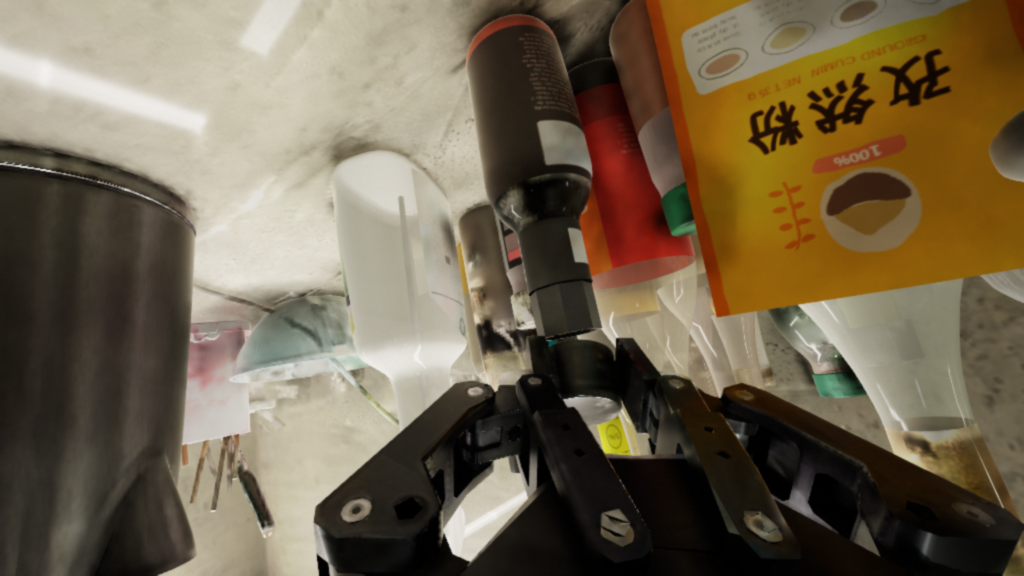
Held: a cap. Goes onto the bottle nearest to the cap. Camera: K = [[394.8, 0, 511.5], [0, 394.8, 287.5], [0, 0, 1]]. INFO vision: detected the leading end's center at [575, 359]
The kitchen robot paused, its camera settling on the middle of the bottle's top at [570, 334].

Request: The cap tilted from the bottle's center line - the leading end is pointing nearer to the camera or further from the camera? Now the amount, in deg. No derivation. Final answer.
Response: further, 28°
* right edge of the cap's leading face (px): [614, 354]
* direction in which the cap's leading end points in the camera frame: [-0.01, -0.77, 0.64]
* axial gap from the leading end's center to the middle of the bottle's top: 10.9 mm
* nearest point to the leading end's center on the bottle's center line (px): [575, 359]
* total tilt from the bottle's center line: 28°
